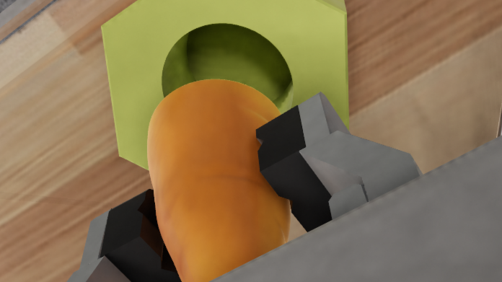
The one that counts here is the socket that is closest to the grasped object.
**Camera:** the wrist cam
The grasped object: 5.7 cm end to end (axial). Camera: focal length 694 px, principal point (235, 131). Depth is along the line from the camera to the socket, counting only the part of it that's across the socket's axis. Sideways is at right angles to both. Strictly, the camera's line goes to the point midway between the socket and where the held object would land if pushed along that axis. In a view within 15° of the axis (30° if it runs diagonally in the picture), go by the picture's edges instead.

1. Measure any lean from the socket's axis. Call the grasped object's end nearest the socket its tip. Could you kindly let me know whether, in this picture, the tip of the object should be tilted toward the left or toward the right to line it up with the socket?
The tip should be tilted toward the right.
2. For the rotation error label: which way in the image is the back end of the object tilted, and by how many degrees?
Right, 12.2°
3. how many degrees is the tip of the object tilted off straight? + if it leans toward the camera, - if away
+8.7°
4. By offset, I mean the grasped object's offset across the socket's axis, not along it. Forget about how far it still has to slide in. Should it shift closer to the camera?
Yes
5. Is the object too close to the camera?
No.
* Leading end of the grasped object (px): (217, 138)
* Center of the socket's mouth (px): (226, 89)
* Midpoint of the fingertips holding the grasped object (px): (223, 176)
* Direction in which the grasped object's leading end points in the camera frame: [-0.04, -0.54, 0.84]
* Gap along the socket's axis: 14.1 mm
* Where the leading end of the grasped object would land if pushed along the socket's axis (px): (225, 118)
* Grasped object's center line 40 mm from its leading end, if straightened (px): (186, 221)
